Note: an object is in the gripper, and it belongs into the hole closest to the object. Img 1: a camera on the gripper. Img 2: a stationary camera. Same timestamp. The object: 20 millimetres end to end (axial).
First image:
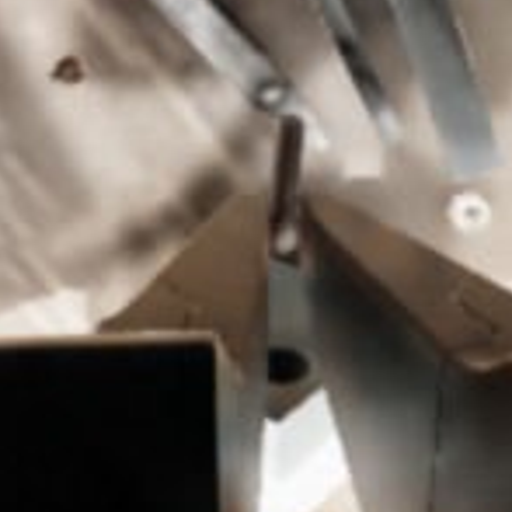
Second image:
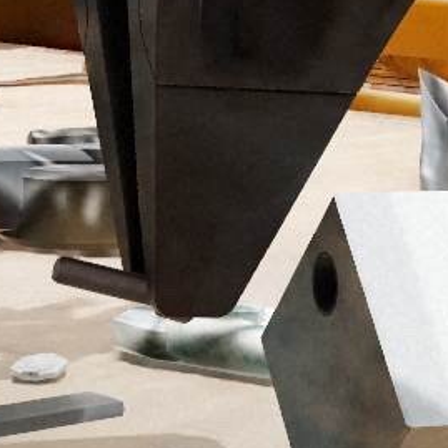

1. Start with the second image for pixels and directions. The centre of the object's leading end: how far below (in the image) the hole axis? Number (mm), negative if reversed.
2

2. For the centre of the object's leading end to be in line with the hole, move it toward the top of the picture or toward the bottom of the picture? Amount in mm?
up, 2 mm

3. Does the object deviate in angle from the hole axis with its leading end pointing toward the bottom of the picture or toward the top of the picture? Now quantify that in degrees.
down, 14.6°

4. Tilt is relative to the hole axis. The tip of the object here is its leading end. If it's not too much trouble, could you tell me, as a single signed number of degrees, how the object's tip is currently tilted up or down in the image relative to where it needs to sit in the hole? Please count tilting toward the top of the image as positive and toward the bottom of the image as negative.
-14.6°
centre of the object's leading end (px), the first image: (278, 239)
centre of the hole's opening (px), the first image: (278, 365)
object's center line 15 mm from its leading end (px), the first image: (287, 152)
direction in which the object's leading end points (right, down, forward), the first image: [-0.04, 0.86, 0.51]
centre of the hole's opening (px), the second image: (325, 284)
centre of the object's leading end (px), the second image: (193, 301)
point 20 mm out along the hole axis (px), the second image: (191, 289)
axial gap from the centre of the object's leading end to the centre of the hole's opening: 20 mm
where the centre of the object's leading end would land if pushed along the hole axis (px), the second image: (324, 296)
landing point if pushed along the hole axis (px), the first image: (277, 358)

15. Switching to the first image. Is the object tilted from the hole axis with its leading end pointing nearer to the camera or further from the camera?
further

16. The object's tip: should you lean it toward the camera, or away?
toward

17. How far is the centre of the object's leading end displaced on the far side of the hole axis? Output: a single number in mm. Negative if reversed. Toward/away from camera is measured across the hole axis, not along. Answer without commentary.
2

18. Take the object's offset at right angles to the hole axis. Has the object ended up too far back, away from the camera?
Yes

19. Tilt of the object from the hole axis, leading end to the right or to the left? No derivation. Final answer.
left
